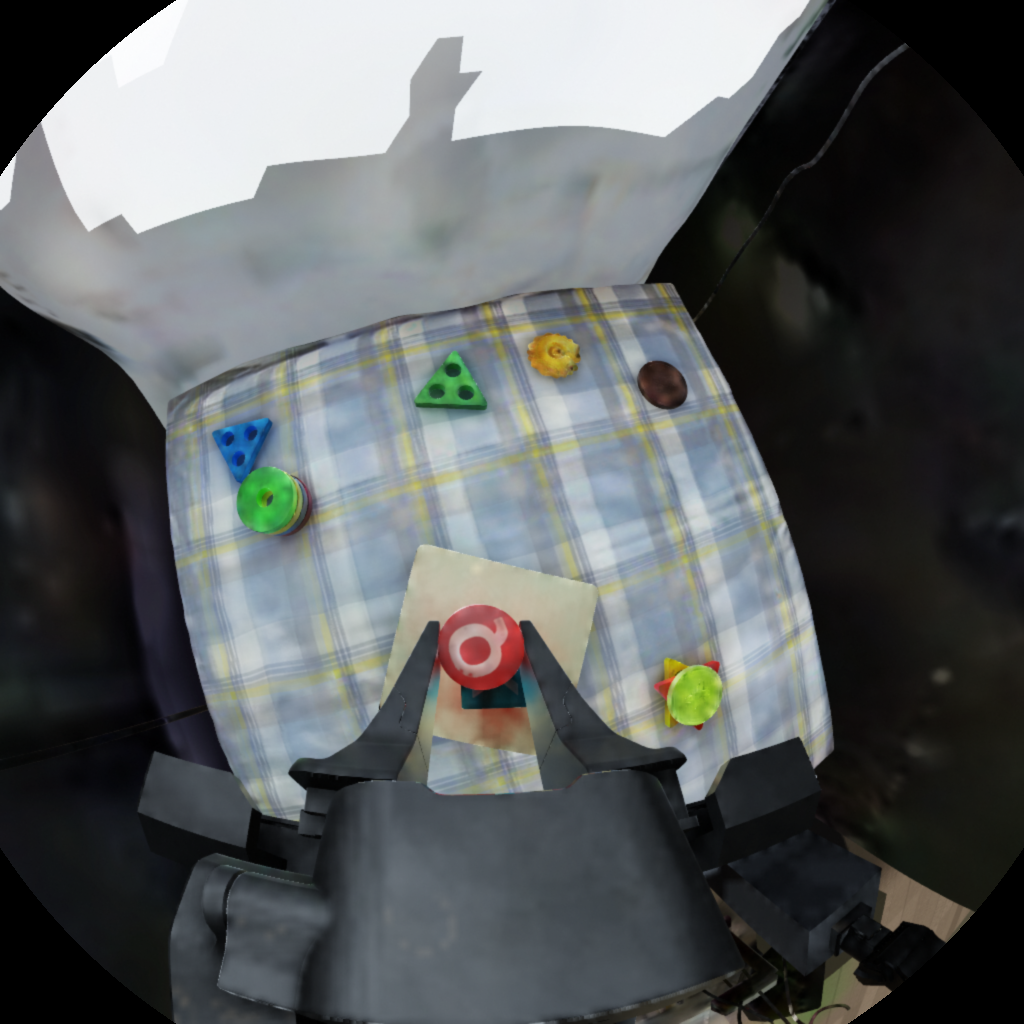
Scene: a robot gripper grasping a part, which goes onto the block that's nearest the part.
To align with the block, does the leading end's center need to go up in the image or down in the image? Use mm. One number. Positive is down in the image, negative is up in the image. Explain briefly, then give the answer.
Leading end at x=478, y=640, block at x=495, y=676
Gap along the axis ≈ 2.1 mm
Pushed straight on, it lands at x=478, y=639
Its miss has a component of 36.4 px up in the image
Scale that way ≈ 2.32 px/mm
Offset = 36.4 / 2.32 = 15.7 mm
So: 15.7
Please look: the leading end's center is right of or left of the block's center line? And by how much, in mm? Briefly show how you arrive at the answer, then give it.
Leading end at x=478, y=640, block at x=495, y=676
Gap along the axis ≈ 2.1 mm
Pushed straight on, it lands at x=478, y=639
Its miss has a component of 16.8 px left
Scale that way ≈ 2.39 px/mm
Offset = 16.8 / 2.39 = 7.0 mm
So: Left, 7.0 mm
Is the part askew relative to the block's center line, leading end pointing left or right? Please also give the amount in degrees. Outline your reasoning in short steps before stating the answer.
Leading end at x=478, y=640
20 mm back along its center line: x=480, y=645
If it were straight, that would be at x=480, y=646
The difference has a component of 0.1 px left
At about 2.73 px/mm, that's 0.1 / 2.73 = 0.0 mm
Its tail end leans asin(0.0 / 20) = 0° that way
So: 0°
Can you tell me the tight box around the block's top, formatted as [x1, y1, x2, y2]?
[459, 641, 529, 710]
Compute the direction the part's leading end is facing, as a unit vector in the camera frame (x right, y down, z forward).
[-0.11, 0.21, 0.97]
